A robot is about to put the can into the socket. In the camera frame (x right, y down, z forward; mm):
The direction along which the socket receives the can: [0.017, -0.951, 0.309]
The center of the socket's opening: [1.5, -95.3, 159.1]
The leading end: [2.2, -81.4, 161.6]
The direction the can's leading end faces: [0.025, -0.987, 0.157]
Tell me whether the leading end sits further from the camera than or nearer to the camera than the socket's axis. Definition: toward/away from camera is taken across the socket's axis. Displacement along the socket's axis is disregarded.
Further
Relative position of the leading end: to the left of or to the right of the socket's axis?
Right
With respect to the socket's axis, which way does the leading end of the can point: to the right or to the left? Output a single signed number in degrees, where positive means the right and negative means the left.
0
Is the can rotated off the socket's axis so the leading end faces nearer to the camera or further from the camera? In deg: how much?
9° nearer
